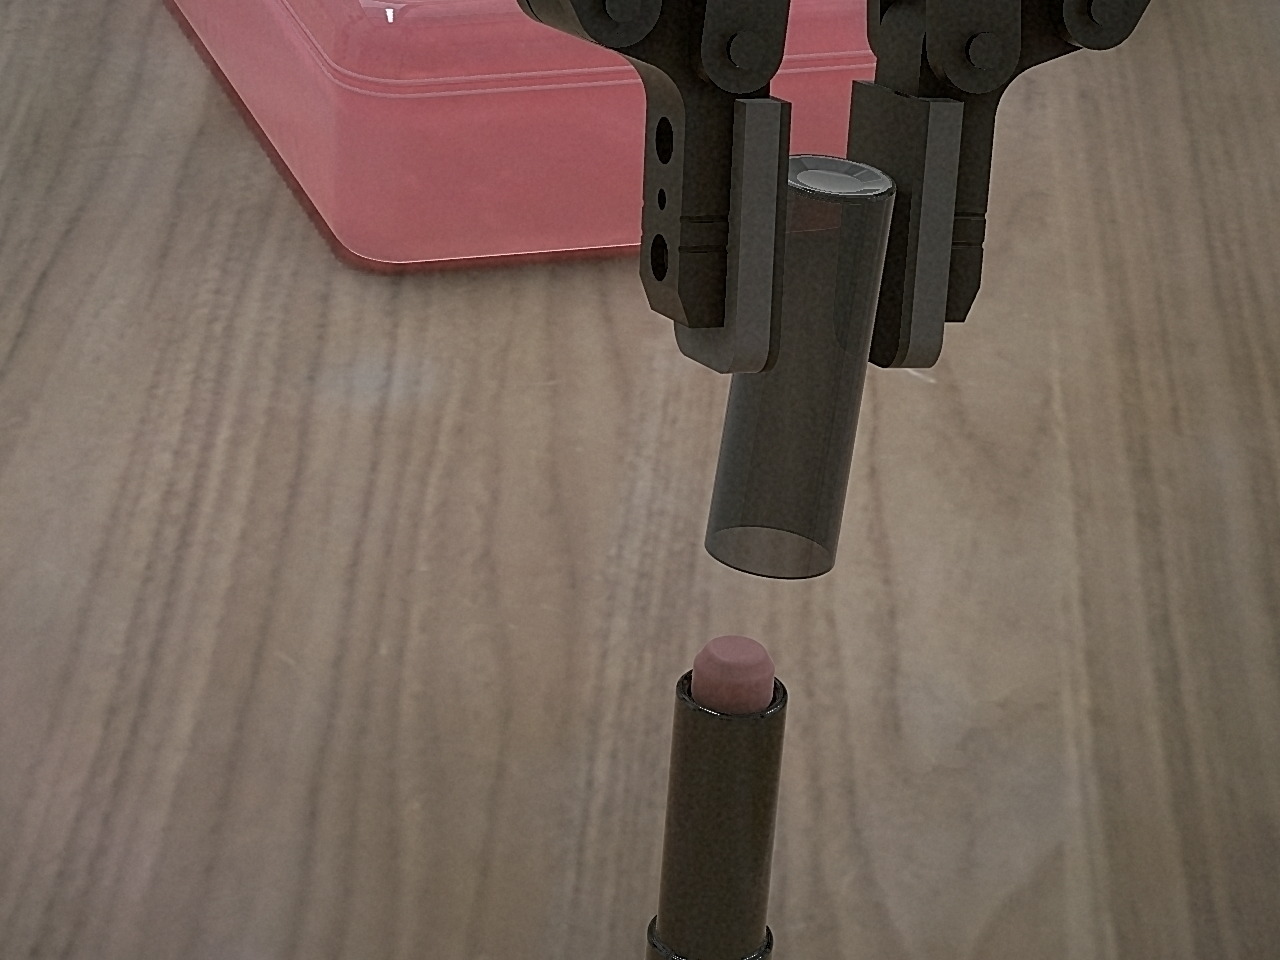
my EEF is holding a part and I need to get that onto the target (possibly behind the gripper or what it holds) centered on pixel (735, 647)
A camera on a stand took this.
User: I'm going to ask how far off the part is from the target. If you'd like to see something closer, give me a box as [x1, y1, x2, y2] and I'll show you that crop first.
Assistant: [580, 310, 1010, 740]
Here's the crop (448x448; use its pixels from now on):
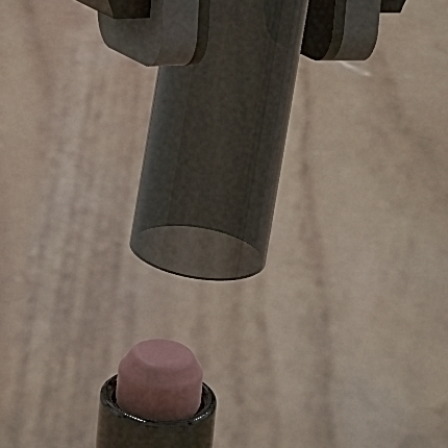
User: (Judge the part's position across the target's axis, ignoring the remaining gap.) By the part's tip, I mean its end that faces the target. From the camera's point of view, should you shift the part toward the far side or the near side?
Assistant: The near side
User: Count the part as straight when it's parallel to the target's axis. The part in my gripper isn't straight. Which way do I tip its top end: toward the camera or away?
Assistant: Toward the camera.
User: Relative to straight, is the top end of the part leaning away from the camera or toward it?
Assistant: It leans 5 degrees away from the camera.
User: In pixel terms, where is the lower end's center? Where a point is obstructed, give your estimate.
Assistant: (197, 253)
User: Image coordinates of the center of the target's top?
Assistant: (162, 351)
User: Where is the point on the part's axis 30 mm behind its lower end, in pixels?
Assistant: (230, 46)
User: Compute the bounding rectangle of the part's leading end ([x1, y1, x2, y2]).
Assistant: [129, 225, 265, 281]
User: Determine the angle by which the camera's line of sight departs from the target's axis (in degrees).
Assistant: 61 degrees
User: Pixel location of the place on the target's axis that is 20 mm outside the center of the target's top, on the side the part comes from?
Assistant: (174, 220)
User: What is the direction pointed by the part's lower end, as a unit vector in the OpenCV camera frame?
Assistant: [-0.14, 0.92, 0.37]
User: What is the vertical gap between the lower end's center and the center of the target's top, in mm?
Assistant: 13.1 mm
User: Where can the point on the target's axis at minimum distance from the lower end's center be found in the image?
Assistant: (169, 266)
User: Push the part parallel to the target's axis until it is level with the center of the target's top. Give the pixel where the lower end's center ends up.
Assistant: (189, 338)
